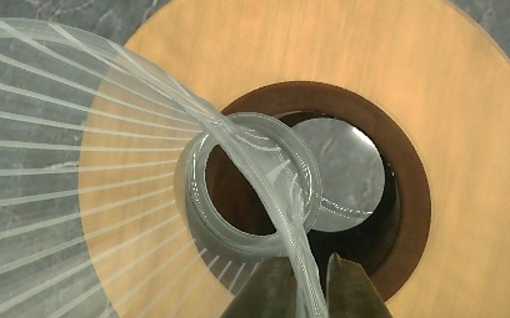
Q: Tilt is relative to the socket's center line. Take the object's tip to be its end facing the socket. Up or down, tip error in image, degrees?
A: Up 2°

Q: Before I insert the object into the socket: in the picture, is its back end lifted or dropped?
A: Dropped

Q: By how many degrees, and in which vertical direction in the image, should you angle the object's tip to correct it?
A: 2° down

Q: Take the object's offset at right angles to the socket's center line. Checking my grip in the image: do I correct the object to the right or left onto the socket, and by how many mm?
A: Right, 8.5 mm

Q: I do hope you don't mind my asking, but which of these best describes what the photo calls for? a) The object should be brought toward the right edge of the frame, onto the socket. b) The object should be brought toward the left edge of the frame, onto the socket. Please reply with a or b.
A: a

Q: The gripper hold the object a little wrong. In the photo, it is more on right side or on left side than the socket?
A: Left side

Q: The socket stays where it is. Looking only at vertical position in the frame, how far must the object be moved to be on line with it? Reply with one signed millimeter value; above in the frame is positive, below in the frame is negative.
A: -9.2 mm

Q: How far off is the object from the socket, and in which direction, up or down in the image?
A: 9.2 mm up

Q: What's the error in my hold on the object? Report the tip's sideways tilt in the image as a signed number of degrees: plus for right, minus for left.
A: 10°
